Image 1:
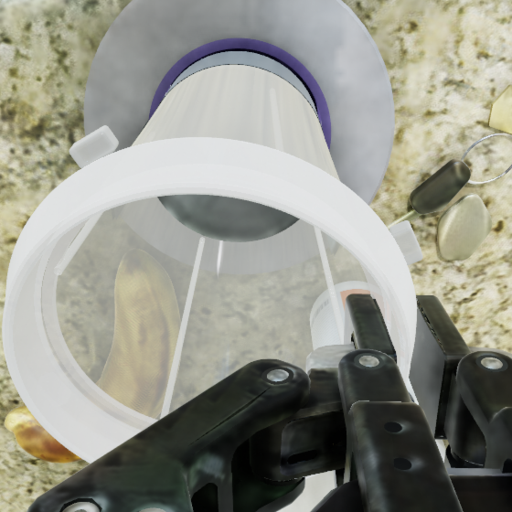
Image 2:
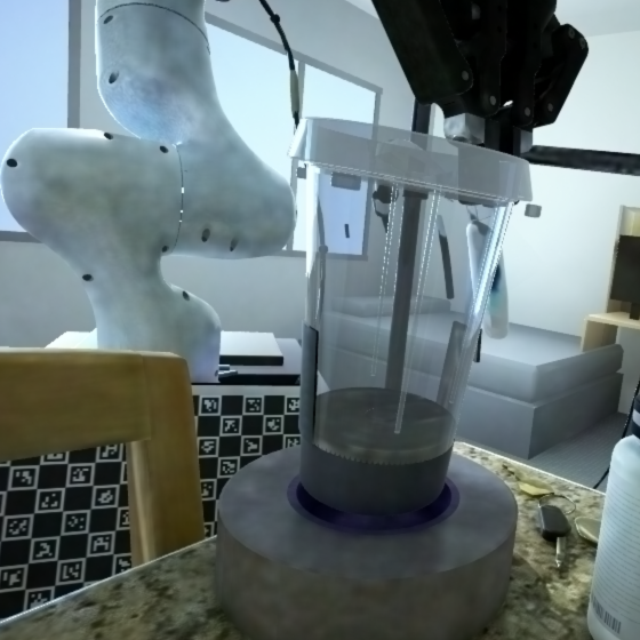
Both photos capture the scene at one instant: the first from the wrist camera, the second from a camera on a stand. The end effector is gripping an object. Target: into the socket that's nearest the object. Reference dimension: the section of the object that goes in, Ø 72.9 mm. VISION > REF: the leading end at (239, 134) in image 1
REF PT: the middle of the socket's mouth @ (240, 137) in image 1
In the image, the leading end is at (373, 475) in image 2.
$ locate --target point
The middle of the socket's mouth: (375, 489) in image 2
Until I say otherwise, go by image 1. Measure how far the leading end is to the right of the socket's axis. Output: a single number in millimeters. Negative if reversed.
-0.1
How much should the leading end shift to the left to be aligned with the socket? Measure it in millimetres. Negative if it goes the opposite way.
-0.1
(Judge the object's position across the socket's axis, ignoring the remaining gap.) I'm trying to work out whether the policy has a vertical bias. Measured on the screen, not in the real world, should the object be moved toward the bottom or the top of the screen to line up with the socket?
Bottom
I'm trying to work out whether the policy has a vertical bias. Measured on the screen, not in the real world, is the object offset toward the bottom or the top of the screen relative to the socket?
Top
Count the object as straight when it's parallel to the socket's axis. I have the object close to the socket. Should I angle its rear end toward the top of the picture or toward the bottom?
Top
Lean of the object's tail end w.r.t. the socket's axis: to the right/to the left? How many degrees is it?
Left, 1.3°
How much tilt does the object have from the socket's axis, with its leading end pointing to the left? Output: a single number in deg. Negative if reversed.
-1.3
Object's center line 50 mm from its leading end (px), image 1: (233, 181)
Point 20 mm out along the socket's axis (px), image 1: (238, 149)
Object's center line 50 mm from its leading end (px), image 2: (386, 380)
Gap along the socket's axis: 6.2 mm
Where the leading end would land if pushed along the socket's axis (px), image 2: (372, 487)
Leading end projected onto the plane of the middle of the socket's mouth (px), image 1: (239, 130)
